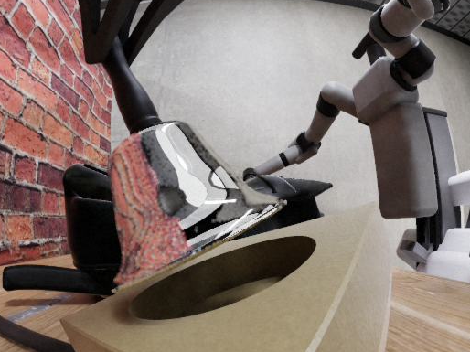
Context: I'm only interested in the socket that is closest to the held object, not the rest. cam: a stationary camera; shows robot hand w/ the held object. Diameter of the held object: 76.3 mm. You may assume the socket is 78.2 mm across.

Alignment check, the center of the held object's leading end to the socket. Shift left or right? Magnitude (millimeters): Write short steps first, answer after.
Leading end at [201, 250], socket at [220, 271]
Gap along the axis ≈ 10.8 mm
Pushed straight in, it lands at [210, 275]
Its miss has a component of 10.3 px left
Scale that way ≈ 2.49 px/mm
Offset = 10.3 / 2.49 = 4.1 mm
Answer: right, 4.1 mm
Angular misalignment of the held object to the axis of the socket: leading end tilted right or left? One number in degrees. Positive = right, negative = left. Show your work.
Leading end at [201, 250]
50 mm back along its center line: [148, 143]
If it were straight, that would be at [161, 133]
The difference has a component of 15.1 px left
At about 2.37 px/mm, that's 15.1 / 2.37 = 6.4 mm
Its tail end leans asin(6.4 / 50) = 7° that way, so its leading end points right
Answer: 7
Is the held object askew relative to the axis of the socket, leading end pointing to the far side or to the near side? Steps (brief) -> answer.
If it were straight, the held object would be seen about 83° from end-on
It's seen about 88° from end-on
Its tail end leans 88 - 83 = 5° to the far side, so its leading end points to the near side
Answer: near side
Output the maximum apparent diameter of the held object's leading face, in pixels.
196 px
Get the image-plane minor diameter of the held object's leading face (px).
9 px
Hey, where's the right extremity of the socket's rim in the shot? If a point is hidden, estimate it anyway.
[306, 236]
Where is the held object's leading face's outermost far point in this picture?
[202, 246]
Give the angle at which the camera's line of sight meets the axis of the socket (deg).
77°
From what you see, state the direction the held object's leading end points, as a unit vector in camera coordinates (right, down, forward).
[0.47, 0.88, -0.11]
